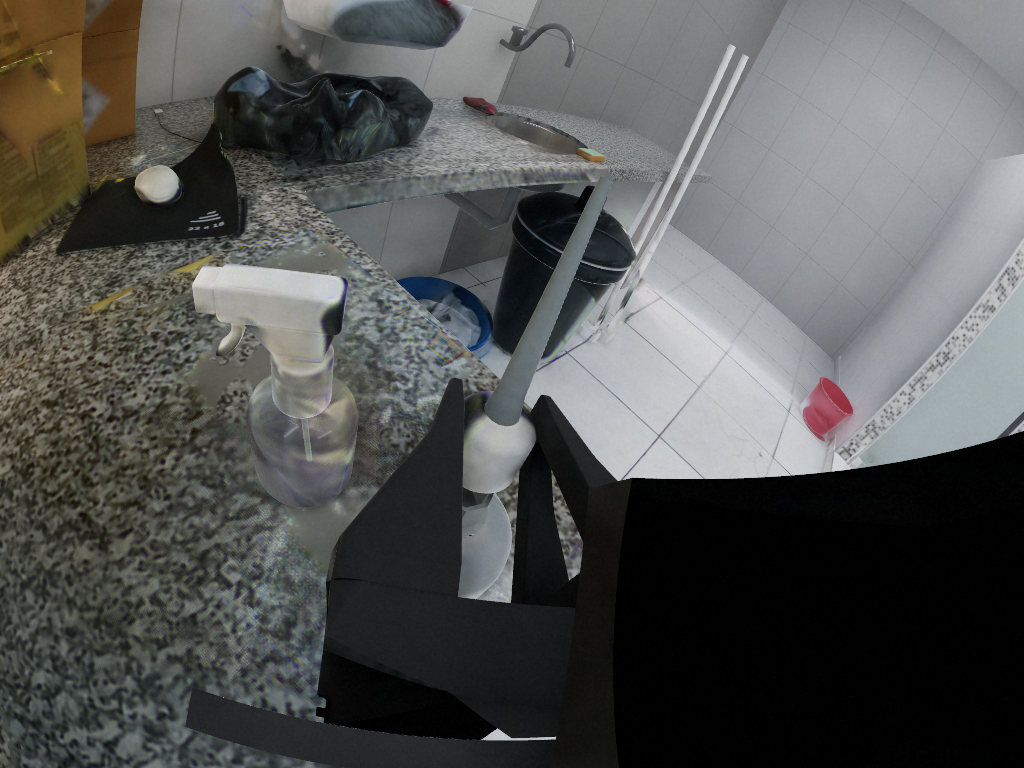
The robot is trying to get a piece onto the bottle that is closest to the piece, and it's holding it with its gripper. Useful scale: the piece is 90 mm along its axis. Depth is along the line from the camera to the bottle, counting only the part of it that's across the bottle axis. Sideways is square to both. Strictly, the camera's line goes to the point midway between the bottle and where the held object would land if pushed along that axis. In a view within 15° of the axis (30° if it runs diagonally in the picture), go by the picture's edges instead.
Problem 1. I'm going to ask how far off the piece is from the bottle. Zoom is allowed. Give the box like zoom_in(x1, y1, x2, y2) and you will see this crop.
zoom_in(280, 280, 620, 620)
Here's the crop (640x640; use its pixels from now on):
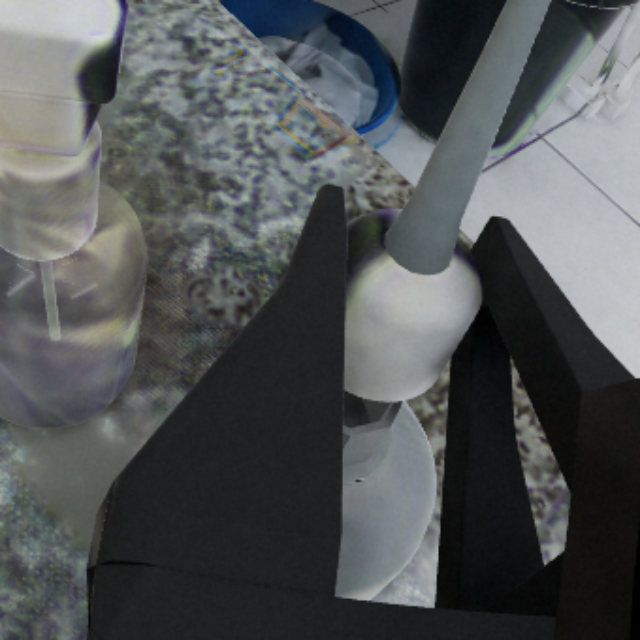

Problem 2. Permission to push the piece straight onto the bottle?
Not yet. Swing the piece's back end 4 degrees toward the camera, pivoting on its leading end. Move the piece 5.8 mm toward the camera. Then guide it straight on.
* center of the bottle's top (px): (350, 383)
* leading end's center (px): (374, 339)
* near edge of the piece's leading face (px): (346, 391)
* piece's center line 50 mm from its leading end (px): (486, 110)
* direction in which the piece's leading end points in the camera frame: [-0.34, 0.71, 0.62]
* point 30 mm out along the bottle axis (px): (406, 280)

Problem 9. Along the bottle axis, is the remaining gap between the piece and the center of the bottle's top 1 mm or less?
no
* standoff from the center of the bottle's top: 6.4 mm
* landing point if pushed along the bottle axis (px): (363, 359)
